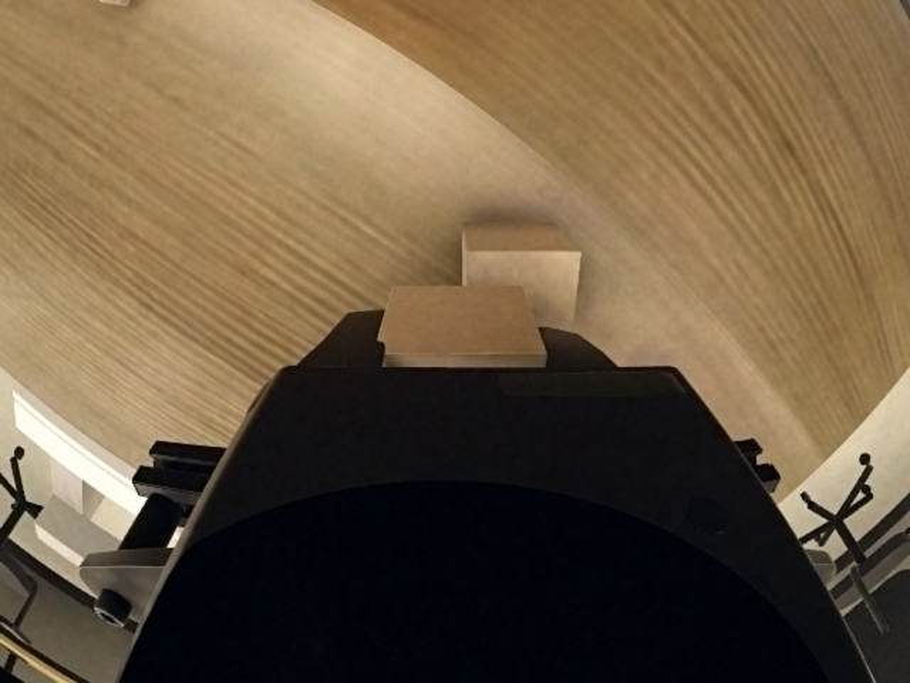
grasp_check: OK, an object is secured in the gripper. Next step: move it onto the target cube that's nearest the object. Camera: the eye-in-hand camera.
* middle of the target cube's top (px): (522,304)
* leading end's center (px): (457,341)
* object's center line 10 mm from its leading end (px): (457,365)
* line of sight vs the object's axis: 30.2°
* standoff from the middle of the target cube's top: 11.5 mm
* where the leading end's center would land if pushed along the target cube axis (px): (455,319)
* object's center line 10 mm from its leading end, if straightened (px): (458,365)
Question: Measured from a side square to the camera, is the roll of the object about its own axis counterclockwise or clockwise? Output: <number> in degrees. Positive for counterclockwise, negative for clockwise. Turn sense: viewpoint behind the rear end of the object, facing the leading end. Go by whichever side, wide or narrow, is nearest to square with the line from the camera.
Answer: -1.9
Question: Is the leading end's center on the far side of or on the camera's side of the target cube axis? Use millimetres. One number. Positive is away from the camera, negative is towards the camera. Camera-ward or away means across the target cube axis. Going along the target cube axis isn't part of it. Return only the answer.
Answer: 0.3
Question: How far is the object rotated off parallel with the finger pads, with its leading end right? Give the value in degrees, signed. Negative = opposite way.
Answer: -0.3
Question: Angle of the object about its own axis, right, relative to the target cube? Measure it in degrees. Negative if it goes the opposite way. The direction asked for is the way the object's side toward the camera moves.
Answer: 0.9
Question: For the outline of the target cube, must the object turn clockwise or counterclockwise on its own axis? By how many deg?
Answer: counterclockwise, 0.9°
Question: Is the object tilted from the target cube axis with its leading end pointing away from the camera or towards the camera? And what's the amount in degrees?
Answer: towards, 0.1°
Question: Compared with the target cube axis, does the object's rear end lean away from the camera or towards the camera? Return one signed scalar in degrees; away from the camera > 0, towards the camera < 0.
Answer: 0.1
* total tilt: 0.5°
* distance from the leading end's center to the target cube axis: 17.4 mm
